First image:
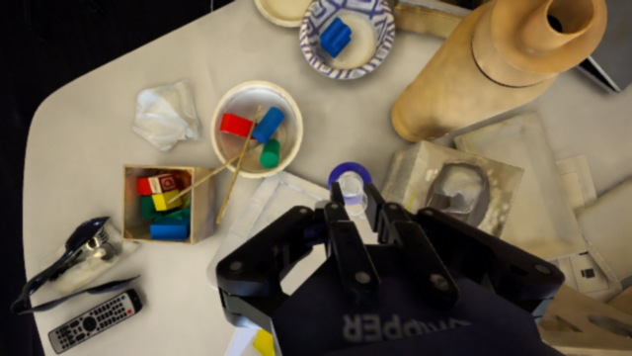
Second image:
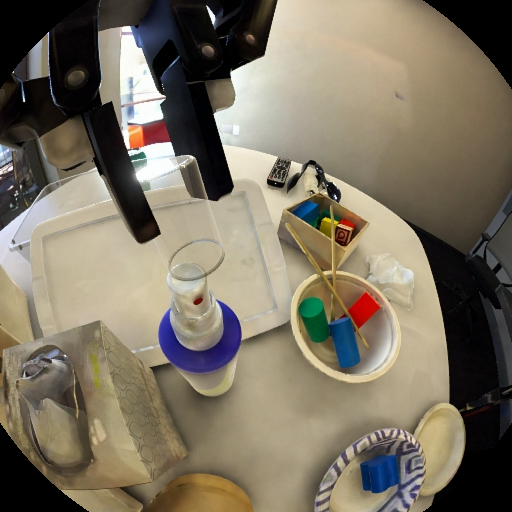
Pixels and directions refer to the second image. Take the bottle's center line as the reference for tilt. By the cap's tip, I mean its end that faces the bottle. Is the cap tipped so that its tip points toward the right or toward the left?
Its tip points toward the right.

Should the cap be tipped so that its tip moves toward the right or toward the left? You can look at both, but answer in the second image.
Its tip should move toward the left.

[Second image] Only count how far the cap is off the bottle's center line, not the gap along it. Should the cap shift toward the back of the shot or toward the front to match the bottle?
Toward the front

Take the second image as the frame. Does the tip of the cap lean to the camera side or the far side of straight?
It leans to the camera side, by 8.5°.

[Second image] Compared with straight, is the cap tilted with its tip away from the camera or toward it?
It's tilted with its tip toward the camera.

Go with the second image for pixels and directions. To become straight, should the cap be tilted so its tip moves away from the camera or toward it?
It should be tilted so its tip moves away from the camera.

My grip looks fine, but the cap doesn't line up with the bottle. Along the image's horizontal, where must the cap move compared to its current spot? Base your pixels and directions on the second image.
To the left of it.

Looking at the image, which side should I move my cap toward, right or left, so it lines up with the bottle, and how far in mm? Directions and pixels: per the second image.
Left, 5 mm
